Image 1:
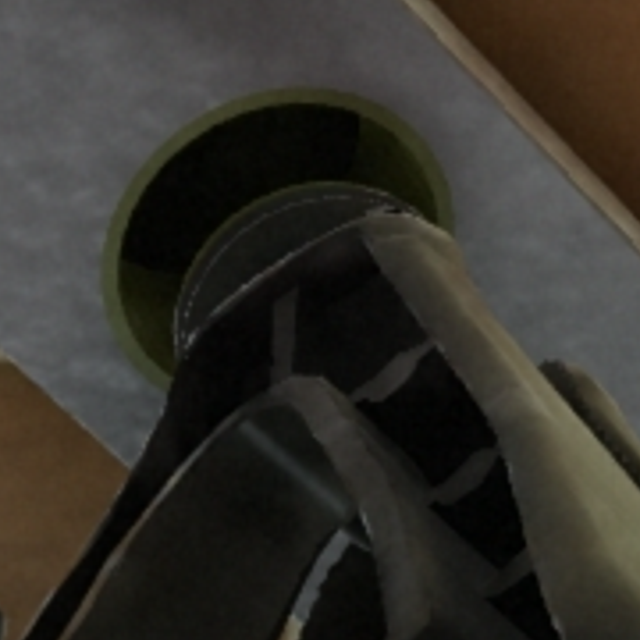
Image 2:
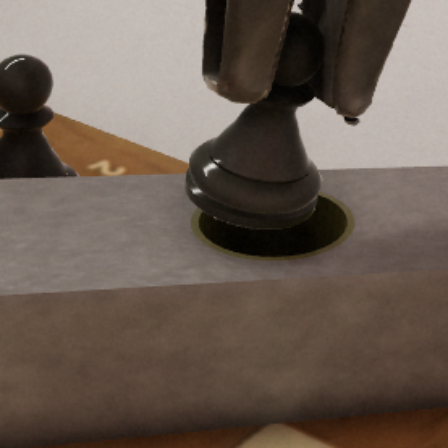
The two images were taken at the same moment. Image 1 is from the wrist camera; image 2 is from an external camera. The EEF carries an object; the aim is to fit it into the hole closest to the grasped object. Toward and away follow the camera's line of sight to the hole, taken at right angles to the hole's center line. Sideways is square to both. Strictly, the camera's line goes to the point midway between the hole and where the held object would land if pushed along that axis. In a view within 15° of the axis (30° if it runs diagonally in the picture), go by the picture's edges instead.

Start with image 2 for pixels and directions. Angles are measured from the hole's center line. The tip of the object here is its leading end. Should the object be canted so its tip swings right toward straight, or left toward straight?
Right
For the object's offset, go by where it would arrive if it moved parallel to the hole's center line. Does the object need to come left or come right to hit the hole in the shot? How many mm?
Right, 3.0 mm
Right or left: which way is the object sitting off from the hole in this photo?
left
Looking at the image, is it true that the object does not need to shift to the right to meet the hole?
No
